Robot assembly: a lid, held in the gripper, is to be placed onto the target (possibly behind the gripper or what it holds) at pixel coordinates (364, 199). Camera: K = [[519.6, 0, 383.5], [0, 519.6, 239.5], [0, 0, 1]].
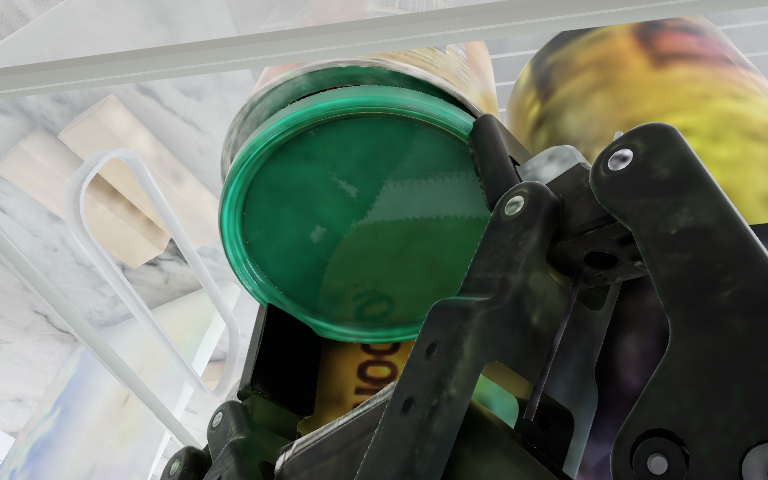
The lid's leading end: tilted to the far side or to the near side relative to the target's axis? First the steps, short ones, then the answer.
If it were straight, the lid would be seen about 44° from end-on
It's seen about 37° from end-on
Its back end leans 44 - 37 = 7° to the near side, so its leading end points to the far side
=> far side
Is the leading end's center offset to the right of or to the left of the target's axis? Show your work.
Leading end at (373, 228), target at (364, 199)
Gap along the axis ≈ 7.3 mm
Pushed straight on, it lands at (375, 212)
Its miss has a component of 13.2 px right
Scale that way ≈ 3.35 px/mm
Offset = 13.2 / 3.35 = 3.9 mm
=> right
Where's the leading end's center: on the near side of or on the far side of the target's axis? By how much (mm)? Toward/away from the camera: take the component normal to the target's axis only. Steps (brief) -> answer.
Leading end at (373, 228), target at (364, 199)
Gap along the axis ≈ 7.3 mm
Pushed straight on, it lands at (375, 212)
Its miss has a component of 10.9 px to the far side
Scale that way ≈ 2.53 px/mm
Offset = 10.9 / 2.53 = 4.3 mm
=> far side, 4.3 mm
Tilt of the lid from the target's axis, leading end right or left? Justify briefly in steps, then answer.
Leading end at (373, 228)
10 mm back along its center line: (373, 250)
If it were straight, that would be at (370, 253)
The difference has a component of 2.6 px right
At about 3.61 px/mm, that's 2.6 / 3.61 = 0.7 mm
Its back end leans asin(0.7 / 10) = 4° that way, so its leading end points left
=> left
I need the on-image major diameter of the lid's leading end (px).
300 px
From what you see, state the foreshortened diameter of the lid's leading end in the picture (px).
243 px
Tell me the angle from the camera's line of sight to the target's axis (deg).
41 degrees
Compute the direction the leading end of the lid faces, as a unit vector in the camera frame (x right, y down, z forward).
[-0.01, -0.62, 0.79]
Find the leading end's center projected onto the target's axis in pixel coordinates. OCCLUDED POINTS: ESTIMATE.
(361, 215)
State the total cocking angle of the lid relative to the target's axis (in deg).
8 degrees
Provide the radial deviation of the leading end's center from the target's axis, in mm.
5.8 mm
